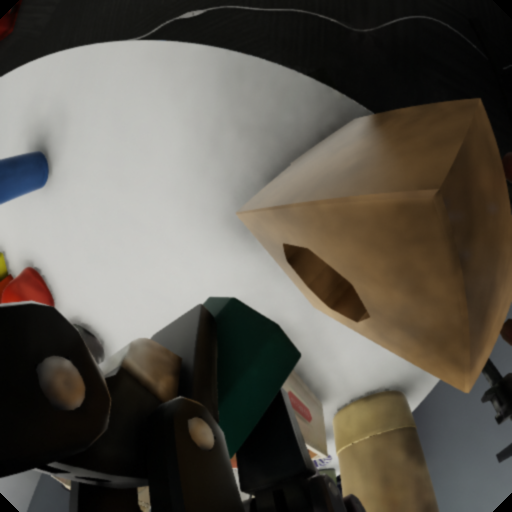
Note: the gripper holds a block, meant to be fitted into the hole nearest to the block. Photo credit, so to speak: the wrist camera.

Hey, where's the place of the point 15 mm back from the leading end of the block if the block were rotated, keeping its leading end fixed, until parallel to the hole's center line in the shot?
[226, 360]
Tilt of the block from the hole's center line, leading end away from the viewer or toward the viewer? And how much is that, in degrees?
23 degrees away
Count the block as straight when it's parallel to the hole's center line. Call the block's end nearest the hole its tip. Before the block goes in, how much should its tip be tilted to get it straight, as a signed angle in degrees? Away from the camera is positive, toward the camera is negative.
-23°
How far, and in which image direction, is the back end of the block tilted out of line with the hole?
9° to the right
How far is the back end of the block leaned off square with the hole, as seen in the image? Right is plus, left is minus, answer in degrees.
9°
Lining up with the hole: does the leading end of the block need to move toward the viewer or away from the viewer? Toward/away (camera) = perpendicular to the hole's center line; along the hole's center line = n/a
toward
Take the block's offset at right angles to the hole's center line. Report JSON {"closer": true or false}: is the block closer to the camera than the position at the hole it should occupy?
{"closer": false}
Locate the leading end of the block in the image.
[255, 332]
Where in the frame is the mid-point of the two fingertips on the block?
[225, 365]
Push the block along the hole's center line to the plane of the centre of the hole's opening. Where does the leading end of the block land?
[310, 277]
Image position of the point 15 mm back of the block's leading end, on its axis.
[230, 364]
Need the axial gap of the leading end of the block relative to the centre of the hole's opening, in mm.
28.9
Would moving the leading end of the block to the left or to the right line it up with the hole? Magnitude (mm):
6.4 mm right
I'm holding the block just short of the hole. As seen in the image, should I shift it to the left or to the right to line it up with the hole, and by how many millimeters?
To the right, 6.4 mm
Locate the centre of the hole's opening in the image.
[324, 286]
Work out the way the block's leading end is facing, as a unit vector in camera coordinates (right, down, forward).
[0.56, -0.62, 0.55]
